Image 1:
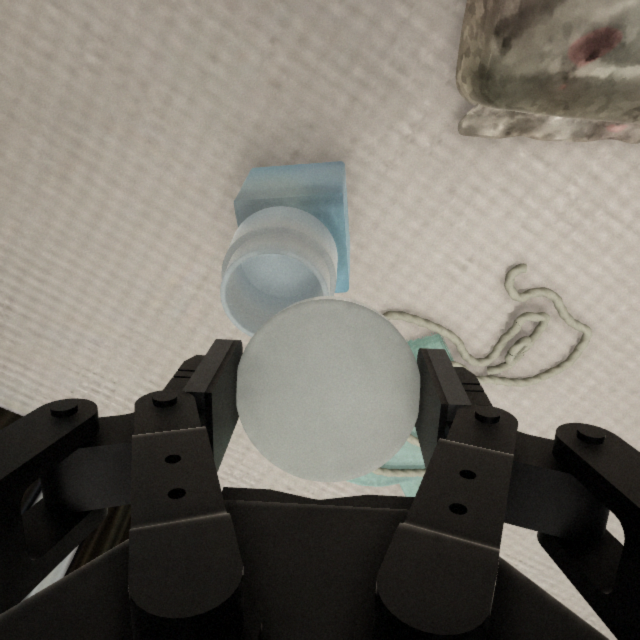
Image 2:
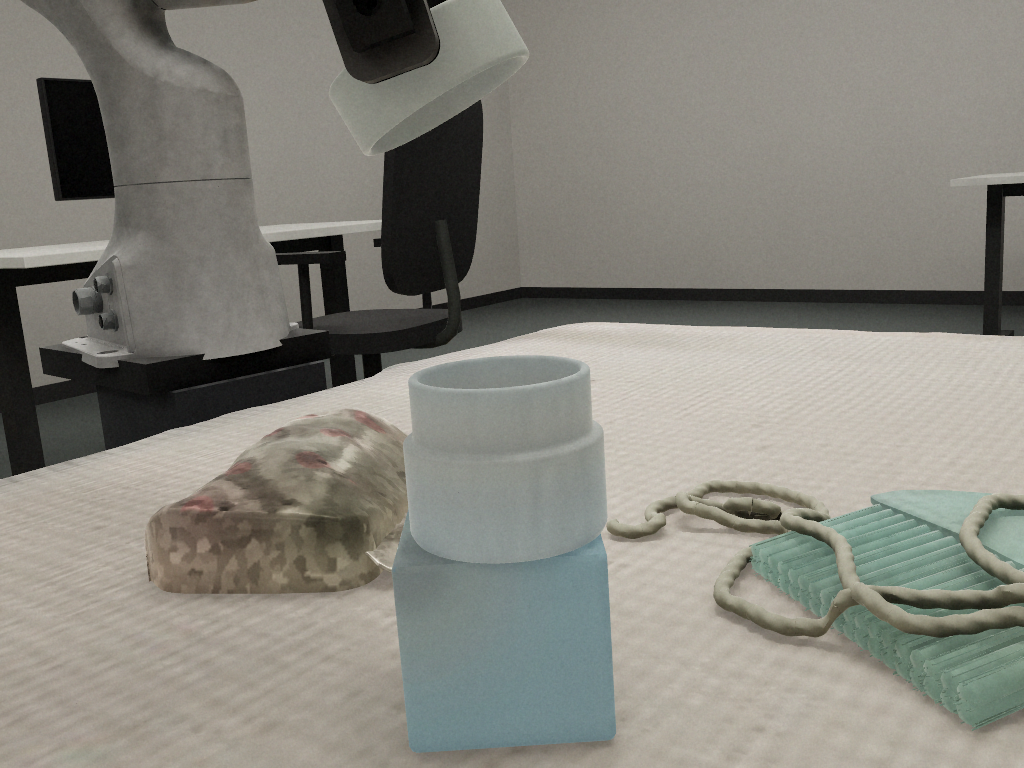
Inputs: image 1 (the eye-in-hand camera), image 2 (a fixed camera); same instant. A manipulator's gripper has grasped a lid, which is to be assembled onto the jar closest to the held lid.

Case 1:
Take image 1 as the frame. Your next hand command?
Swing the lid's tail end 4° right and 27° farther from the camera, pivoting on its leading end. Move the lid 23.1 mm left and 14.6 mm farther from the camera. Then push it straight on.
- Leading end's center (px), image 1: (329, 379)
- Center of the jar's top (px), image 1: (274, 298)
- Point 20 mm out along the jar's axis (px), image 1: (268, 325)
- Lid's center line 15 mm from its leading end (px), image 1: (327, 390)
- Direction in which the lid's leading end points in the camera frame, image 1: [0.05, -0.09, 0.99]
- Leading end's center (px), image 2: (447, 106)
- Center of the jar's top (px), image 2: (498, 370)
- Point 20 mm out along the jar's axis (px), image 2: (493, 290)
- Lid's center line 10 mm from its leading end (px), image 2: (427, 72)
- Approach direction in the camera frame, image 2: [0.06, 0.98, 0.20]
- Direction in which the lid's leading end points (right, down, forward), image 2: [0.51, 0.85, 0.14]
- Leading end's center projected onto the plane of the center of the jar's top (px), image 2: (466, 355)
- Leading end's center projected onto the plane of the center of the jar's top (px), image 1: (335, 276)
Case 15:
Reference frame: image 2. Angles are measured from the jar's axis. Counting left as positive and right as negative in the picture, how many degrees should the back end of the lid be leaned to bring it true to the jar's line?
-27°
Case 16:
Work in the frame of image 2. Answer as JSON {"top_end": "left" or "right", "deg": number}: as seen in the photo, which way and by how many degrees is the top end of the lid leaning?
{"top_end": "left", "deg": 27}
